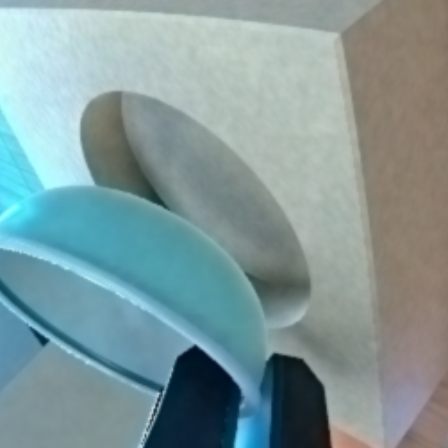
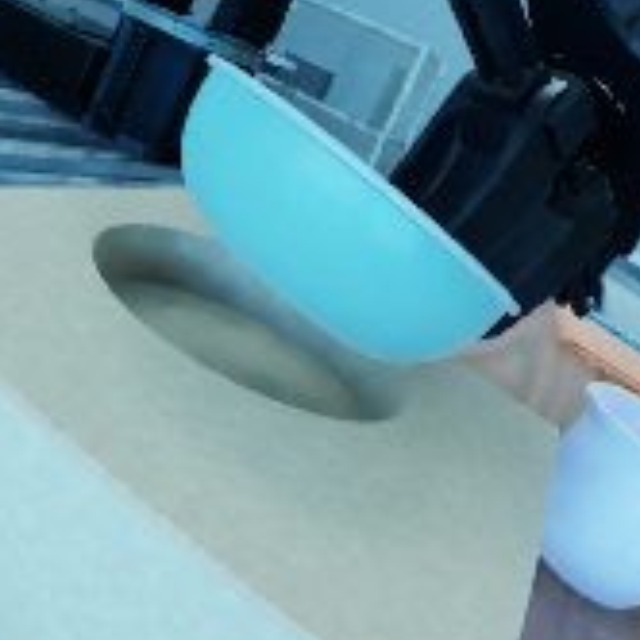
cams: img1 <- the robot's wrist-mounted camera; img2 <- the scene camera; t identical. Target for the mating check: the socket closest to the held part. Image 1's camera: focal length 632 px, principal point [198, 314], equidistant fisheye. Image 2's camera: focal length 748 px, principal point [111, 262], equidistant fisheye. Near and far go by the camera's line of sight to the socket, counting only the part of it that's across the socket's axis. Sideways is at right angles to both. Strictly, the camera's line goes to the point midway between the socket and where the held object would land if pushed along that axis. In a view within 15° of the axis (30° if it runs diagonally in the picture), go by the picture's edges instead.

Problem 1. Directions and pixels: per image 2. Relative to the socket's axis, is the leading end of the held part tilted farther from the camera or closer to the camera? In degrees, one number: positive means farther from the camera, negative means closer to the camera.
-7.9

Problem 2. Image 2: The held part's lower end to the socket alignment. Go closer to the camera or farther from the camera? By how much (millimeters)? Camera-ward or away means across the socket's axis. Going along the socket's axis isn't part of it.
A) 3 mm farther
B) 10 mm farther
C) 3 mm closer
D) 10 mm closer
A

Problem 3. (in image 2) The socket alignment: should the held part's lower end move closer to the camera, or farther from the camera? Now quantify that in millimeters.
farther, 3 mm

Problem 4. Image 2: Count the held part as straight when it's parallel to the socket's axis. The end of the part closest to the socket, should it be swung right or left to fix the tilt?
It should be swung right.

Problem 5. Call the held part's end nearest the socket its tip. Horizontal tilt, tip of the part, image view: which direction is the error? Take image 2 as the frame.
Left
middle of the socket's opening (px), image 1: [185, 218]
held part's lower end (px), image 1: [157, 249]
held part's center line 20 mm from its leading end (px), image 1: [114, 323]
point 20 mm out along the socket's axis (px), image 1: [124, 277]
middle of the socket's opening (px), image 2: [258, 310]
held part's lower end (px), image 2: [285, 280]
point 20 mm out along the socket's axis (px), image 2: [305, 218]
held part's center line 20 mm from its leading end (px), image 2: [355, 195]
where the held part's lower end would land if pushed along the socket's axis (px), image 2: [265, 320]
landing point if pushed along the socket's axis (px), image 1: [182, 224]
